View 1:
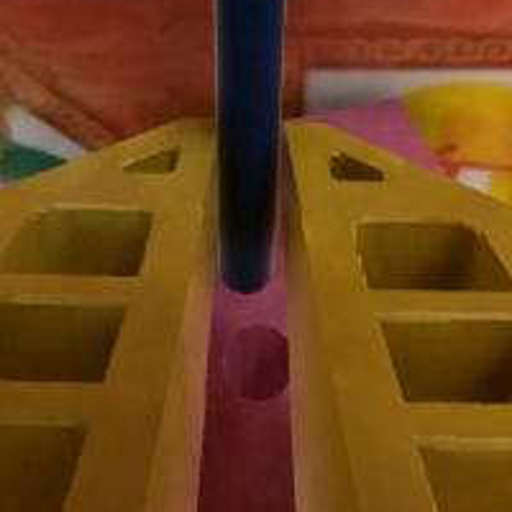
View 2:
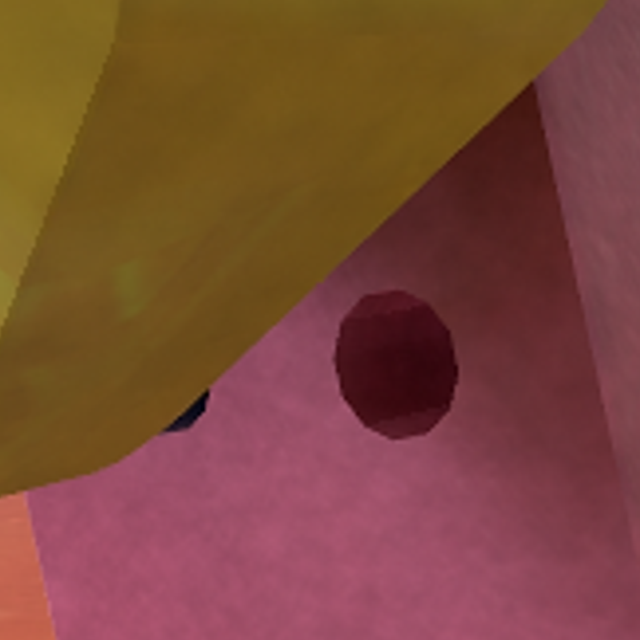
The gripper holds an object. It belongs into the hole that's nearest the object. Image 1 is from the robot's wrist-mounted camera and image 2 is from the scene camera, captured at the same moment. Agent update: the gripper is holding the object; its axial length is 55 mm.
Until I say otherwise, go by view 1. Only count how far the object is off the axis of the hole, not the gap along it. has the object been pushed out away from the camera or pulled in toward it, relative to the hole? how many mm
pulled in toward the camera, 3 mm
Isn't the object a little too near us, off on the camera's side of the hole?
Yes
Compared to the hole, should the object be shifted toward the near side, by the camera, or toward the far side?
Toward the far side, 3 mm.
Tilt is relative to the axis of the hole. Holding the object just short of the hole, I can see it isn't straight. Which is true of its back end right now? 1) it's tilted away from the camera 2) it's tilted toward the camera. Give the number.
2
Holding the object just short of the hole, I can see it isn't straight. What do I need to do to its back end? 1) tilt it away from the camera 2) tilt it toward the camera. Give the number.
1
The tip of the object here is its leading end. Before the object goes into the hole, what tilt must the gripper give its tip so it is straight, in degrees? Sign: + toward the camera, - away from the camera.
+3.8°
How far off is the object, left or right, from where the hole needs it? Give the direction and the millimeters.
2 mm left
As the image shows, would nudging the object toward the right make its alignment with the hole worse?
No
